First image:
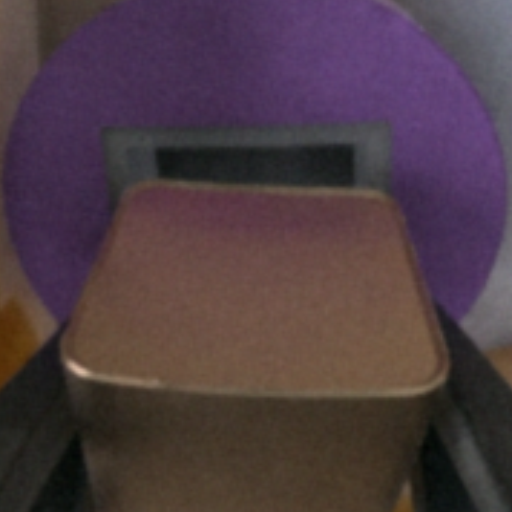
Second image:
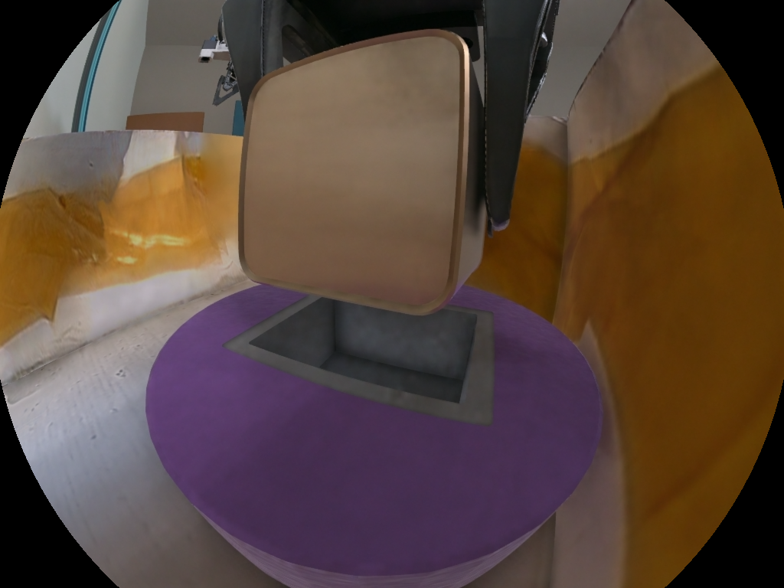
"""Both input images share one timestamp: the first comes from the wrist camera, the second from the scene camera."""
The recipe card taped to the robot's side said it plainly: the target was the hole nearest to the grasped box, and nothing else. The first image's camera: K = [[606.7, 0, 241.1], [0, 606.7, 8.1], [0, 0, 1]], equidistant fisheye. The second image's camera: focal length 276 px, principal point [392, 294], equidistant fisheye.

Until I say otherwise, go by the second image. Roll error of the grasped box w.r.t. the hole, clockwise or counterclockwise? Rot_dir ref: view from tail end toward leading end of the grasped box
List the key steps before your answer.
Across its leading end, its midline runs from [302, 268] to [460, 293]
Matched to the hole, that would run from [298, 269] to [461, 291]
So it's rolled about 5° clockwise
So: clockwise
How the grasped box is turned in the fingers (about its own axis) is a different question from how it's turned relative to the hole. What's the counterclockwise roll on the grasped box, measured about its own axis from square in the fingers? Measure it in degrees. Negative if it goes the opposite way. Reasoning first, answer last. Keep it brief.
Across its leading end, its midline runs from [302, 268] to [460, 293]
Square in the fingers, that would run from [299, 269] to [461, 292]
So it's rolled about 3° clockwise
So: -3
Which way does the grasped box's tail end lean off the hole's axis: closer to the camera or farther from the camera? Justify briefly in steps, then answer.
If it were straight, the grasped box would be seen about 73° from end-on
It's seen about 78° from end-on
Its tail end leans 78 - 73 = 5° farther from the camera, so its leading end points closer to the camera
So: farther
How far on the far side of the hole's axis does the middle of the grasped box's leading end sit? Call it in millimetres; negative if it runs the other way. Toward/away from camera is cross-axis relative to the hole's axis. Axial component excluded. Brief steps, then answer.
The second image: leading end at [370, 279], hole at [377, 328]
The first image: leading end at [257, 273], hole at [249, 237]
Let g be the gap along the axis, d the offset away from the second image's camera, and s the offset to the right in the second image
s ≈ -1.9 mm
In the second image it looks 11.4 mm out along the axis: 0.89 g + 0.45 d + 0.01 s = 11.4
In the first image it looks 2.3 mm across the axis (right is positive): 0.49 d - 0.87 s = 2.3
Solving: g = 12.2 mm, d = 1.3 mm
So: 1.3
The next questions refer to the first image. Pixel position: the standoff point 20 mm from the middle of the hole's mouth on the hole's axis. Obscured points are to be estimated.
[242, 296]
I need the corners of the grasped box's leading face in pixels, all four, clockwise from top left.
[141, 174], [384, 185], [355, 348], [150, 338]
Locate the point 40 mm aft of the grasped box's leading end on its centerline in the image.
[248, 447]
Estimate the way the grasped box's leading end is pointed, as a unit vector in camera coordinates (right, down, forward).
[0.05, -0.24, 0.97]
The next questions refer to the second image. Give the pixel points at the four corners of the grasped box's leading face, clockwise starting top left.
[243, 283], [342, 260], [471, 277], [438, 324]
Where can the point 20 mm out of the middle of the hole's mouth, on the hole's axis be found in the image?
[380, 247]
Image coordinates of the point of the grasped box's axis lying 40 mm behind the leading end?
[381, 110]
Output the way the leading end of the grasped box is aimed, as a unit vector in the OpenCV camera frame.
[-0.06, 0.96, 0.26]
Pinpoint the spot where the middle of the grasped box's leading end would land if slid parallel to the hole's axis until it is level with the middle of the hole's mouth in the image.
[369, 326]
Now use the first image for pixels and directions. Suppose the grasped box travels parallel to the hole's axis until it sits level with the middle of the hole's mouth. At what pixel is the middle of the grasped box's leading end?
[260, 239]
